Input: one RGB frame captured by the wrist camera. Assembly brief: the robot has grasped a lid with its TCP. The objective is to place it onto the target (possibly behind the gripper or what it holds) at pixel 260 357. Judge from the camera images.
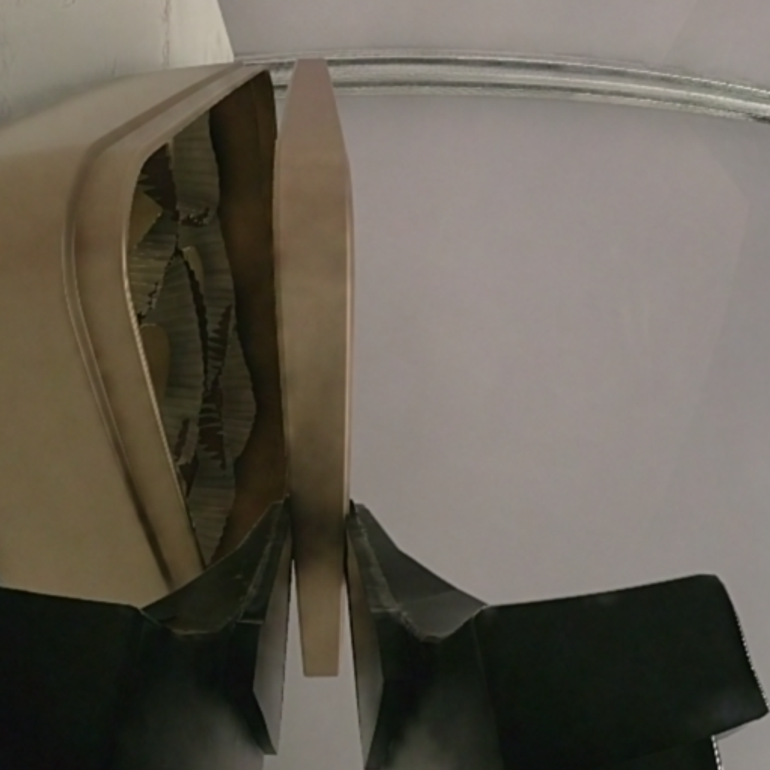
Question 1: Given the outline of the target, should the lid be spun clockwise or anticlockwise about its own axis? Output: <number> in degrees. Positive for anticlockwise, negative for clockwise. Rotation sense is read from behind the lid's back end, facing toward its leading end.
-1
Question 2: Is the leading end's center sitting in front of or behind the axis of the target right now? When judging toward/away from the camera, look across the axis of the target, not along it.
Behind
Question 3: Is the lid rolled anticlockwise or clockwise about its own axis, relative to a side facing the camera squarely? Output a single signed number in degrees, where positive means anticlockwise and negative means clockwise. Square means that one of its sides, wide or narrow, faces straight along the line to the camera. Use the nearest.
34
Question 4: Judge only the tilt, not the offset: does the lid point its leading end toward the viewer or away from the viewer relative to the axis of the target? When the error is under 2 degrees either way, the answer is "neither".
Toward
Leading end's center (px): (299, 343)
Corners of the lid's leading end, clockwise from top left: (296, 50), (308, 386), (304, 700), (266, 169)
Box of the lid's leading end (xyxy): [266, 50, 308, 700]
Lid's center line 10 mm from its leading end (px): (327, 343)
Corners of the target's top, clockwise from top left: (100, 180), (271, 57), (300, 400), (258, 720)
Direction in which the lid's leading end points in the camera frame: [-1.00, 0.02, 0.02]
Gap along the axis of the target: 0.0125 m
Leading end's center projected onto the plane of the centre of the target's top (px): (265, 344)
